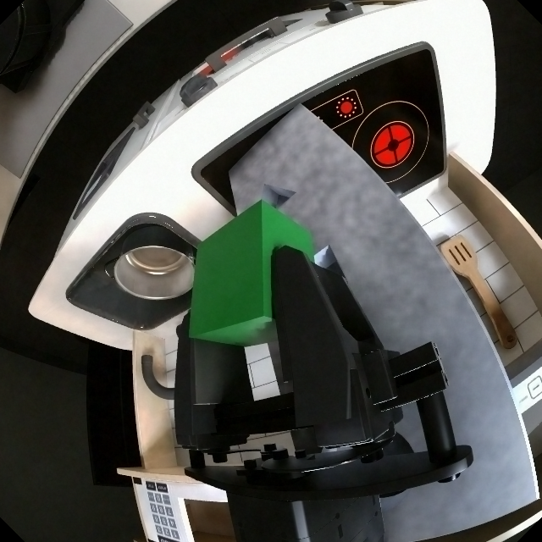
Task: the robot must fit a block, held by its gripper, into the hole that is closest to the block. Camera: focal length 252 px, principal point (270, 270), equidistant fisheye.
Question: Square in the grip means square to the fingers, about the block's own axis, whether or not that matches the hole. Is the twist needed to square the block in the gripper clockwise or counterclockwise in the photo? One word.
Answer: counterclockwise

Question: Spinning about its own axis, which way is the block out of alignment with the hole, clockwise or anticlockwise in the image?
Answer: It's out clockwise.

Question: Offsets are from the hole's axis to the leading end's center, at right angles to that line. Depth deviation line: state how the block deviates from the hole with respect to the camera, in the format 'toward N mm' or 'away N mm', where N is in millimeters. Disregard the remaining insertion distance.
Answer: toward 2 mm
